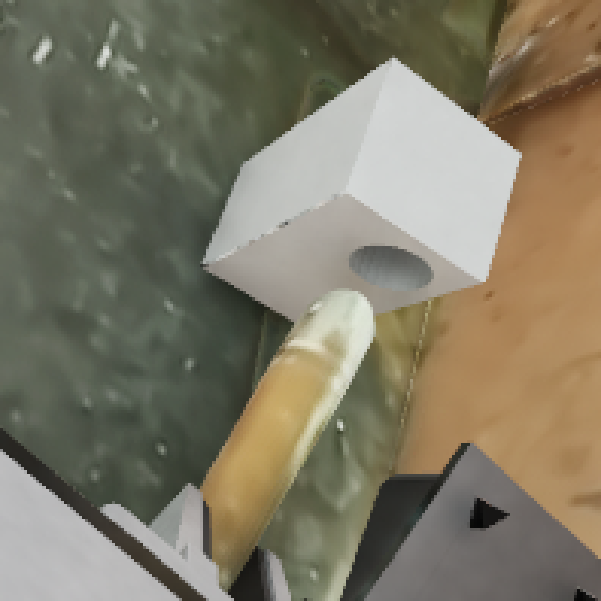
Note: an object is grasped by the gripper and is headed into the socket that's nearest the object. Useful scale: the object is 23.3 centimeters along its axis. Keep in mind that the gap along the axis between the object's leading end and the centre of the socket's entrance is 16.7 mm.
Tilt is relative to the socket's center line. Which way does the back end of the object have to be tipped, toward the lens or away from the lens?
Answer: Away from the lens
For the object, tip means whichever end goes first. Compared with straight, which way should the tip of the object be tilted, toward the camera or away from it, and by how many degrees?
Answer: Toward the camera, 2°
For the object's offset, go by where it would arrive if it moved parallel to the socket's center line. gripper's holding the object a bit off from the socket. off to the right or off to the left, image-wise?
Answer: to the left
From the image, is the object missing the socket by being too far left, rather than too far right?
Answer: Yes
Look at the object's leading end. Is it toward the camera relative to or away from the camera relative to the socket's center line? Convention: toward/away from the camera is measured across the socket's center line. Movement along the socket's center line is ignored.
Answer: Toward
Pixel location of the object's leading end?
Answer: [351, 301]
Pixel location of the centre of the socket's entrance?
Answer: [390, 268]
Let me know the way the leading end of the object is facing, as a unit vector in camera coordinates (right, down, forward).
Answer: [0.50, -0.81, 0.30]
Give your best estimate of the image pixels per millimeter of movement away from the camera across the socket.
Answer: 1.8
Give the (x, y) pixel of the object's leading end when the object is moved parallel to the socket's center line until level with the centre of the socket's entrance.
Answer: [370, 246]
